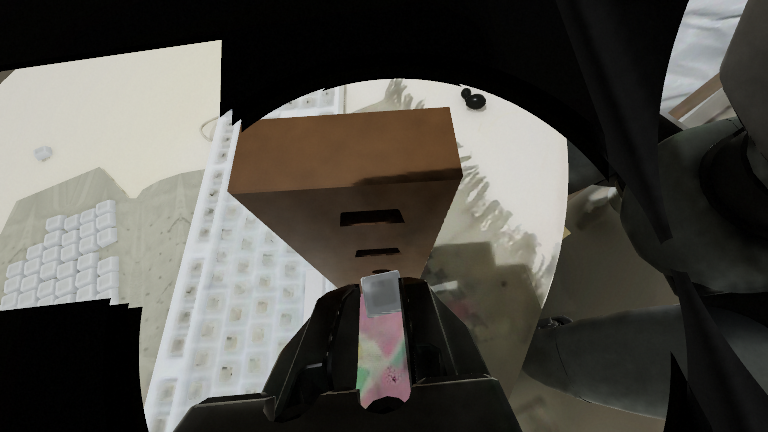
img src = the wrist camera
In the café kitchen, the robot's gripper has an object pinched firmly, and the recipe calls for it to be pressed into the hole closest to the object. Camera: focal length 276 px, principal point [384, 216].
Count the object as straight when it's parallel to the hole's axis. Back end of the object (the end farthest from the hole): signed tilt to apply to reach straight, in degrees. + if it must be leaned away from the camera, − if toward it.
-3.4°
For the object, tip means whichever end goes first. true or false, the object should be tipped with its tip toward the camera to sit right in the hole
false
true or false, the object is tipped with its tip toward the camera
true
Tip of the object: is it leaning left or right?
Left.
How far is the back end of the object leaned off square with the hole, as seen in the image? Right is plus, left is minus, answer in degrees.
8.6°
